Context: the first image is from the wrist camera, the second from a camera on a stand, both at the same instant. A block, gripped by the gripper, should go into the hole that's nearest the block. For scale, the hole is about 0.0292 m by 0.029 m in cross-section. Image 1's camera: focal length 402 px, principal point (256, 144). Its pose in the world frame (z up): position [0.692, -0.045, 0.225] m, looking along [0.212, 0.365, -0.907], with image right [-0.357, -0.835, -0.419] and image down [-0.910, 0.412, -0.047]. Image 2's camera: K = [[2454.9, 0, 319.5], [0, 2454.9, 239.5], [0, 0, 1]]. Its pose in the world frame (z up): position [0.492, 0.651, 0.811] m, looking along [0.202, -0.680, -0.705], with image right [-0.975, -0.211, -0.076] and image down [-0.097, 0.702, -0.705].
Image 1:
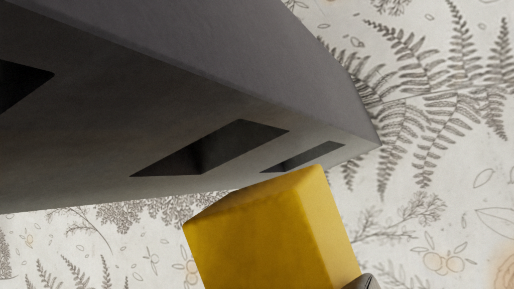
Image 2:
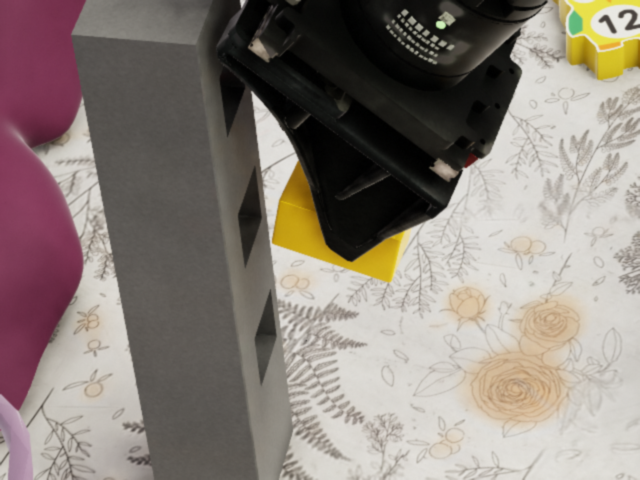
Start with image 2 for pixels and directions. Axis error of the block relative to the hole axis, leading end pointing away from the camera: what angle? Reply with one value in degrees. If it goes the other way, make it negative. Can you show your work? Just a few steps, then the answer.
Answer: If it were straight, the block would be seen about 77° from end-on
It's seen about 82° from end-on
Its rear end leans 82 - 77 = 5° farther from the camera, so its leading end points closer to the camera
Answer: -5
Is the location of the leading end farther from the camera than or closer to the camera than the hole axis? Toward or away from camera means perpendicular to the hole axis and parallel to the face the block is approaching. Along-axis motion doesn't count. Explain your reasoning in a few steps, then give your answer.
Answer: Image 2: leading end at (284, 201), hole at (250, 216)
Image 1: leading end at (255, 190), hole at (216, 152)
Let g be the gap along the axis, d the offset away from image 2's camera, and s the offset downward in image 2
s ≈ -7.4 mm
In image 2 it looks 12.8 mm out along the axis: 0.97 g + 0.23 d = 12.8
In image 1 it looks 5.2 mm across the axis (right is positive): 0.95 d - 0.3 s = 5.2
Solving: g = 12.5 mm, d = 3.1 mm
Answer: Farther
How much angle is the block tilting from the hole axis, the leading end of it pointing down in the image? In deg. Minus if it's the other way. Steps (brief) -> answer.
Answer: Leading end at (284, 201)
30 mm back along its center line: (357, 225)
If it were straight, that would be at (359, 208)
The difference has a component of 16.9 px down in the image
At about 2.57 px/mm, that's 16.9 / 2.57 = 6.6 mm
Its rear end leans asin(6.6 / 30) = 13° that way, so its leading end points up in the image
Answer: -13
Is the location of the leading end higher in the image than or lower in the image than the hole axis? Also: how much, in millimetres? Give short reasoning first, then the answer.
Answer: Leading end at (284, 201), hole at (250, 216)
Gap along the axis ≈ 12.4 mm
Pushed straight in, it lands at (253, 198)
Its miss has a component of 19.0 px up in the image
Scale that way ≈ 2.55 px/mm
Offset = 19.0 / 2.55 = 7.5 mm
Answer: Higher, 7.5 mm
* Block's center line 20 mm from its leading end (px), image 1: (288, 276)
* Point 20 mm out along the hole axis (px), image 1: (245, 233)
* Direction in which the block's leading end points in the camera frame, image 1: [-0.35, -0.94, -0.02]
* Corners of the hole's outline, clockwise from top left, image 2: (255, 164), (261, 218), (245, 269), (237, 215)
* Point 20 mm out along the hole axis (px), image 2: (299, 221)
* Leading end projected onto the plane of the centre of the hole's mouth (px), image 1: (235, 137)
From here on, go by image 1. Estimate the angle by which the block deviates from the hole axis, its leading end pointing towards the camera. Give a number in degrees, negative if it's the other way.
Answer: 13
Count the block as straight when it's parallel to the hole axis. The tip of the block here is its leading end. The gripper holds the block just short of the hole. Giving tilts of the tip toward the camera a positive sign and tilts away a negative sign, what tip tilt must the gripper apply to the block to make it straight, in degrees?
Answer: -13°
